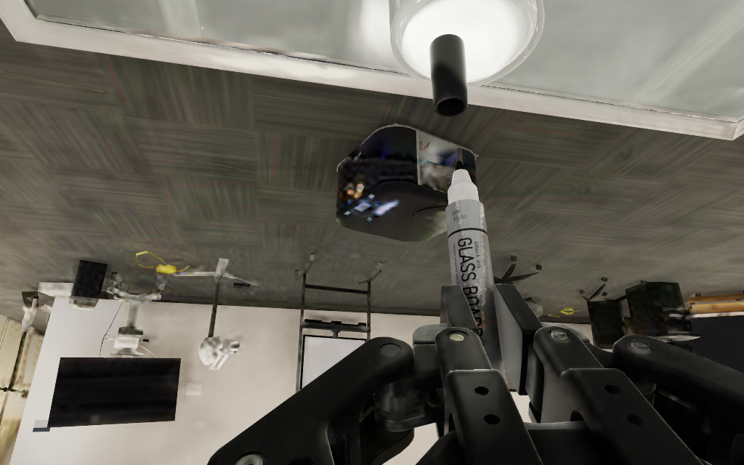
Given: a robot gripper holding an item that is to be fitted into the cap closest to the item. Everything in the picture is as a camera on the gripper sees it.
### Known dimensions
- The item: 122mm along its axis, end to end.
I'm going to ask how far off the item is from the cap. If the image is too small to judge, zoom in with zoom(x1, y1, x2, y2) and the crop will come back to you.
zoom(360, 40, 550, 230)
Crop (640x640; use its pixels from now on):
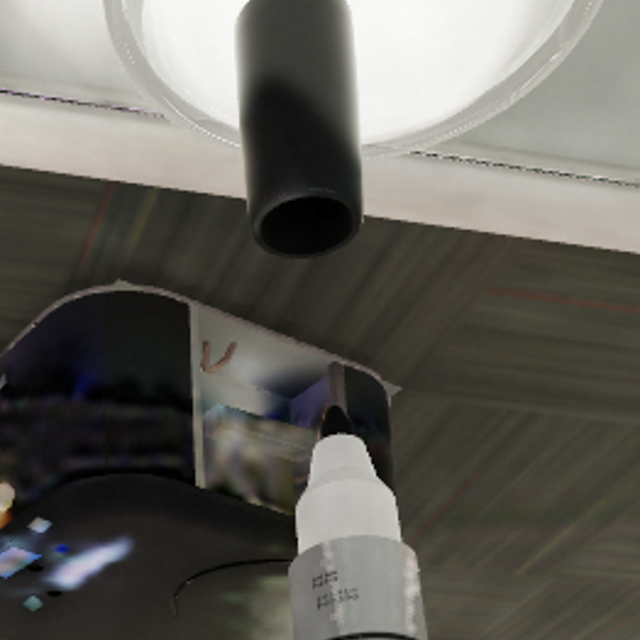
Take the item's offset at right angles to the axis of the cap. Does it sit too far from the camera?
No.
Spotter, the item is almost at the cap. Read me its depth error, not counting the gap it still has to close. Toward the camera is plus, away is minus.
+7.5 mm
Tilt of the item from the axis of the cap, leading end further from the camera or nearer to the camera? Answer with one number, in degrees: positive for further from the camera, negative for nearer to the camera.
4.9
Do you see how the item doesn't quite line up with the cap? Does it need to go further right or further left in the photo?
It needs to go further left.
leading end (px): [334, 407]
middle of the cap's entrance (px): [306, 226]
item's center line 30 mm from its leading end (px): [356, 609]
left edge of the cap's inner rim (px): [259, 232]
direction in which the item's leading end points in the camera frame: [-0.01, -0.89, 0.46]
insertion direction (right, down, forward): [0.01, -0.93, 0.37]
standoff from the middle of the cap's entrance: 0.0346 m
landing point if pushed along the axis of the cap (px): [318, 191]
